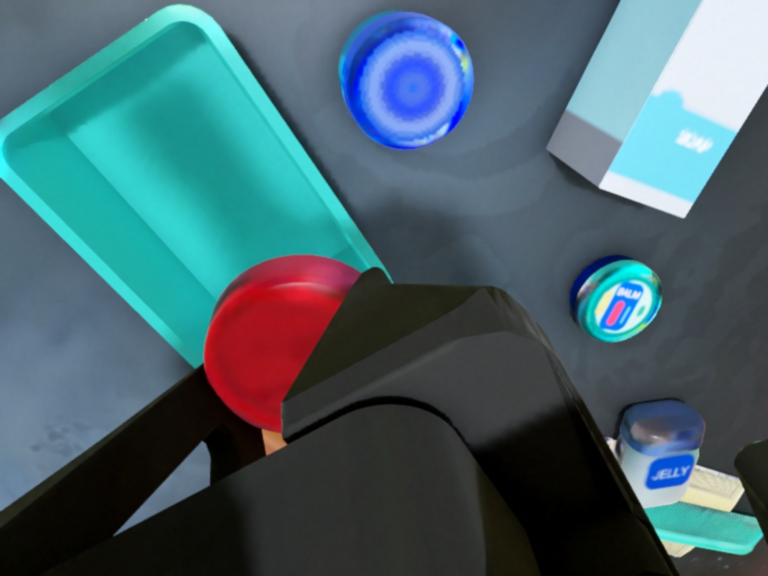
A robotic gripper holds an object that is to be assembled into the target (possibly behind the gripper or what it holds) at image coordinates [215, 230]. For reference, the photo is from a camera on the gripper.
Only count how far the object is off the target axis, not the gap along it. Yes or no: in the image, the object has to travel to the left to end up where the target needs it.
Yes
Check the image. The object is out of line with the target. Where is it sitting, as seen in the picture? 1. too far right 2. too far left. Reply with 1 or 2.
1
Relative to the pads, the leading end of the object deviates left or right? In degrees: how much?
0°
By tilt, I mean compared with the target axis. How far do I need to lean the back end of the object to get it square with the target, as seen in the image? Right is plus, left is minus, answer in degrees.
7°
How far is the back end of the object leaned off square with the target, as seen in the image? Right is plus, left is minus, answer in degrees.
-7°
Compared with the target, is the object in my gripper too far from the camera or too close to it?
It's too close to the camera.
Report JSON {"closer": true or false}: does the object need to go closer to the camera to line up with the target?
{"closer": false}
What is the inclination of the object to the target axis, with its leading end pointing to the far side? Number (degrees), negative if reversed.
1
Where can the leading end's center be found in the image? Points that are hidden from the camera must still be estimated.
[302, 334]
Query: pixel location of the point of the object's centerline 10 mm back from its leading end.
[302, 364]
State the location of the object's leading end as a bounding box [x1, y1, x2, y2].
[209, 253, 392, 406]
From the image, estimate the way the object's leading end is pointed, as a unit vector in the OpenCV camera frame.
[-0.10, -0.49, 0.87]
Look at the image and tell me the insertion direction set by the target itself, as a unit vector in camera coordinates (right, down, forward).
[-0.23, -0.49, 0.84]
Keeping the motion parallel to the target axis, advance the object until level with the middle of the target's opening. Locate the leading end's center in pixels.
[271, 197]
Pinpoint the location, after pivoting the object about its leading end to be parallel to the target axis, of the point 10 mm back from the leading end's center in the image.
[309, 364]
